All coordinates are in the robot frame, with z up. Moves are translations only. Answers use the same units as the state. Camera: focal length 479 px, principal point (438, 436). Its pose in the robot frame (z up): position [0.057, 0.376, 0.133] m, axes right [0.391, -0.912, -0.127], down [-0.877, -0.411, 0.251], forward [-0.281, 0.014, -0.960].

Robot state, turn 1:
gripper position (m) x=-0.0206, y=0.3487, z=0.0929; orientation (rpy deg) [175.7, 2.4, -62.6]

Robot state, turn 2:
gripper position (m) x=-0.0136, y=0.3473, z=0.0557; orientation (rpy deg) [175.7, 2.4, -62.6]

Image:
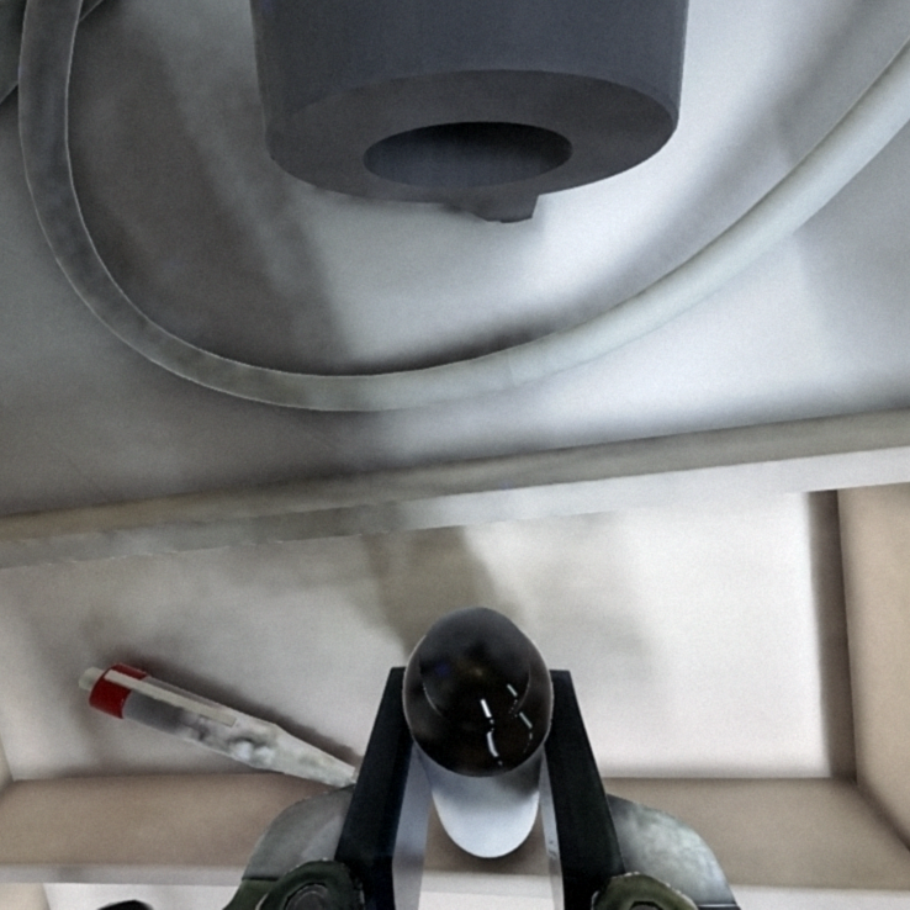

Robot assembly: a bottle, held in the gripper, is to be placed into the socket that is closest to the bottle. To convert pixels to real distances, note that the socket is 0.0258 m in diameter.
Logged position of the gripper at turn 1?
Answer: x=-0.0206, y=0.3487, z=0.0929
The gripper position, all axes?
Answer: x=-0.0136, y=0.3473, z=0.0557
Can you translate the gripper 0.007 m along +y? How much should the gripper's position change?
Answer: x=0.0000, y=0.0070, z=0.0000
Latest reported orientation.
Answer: [175.7, 2.4, -62.6]
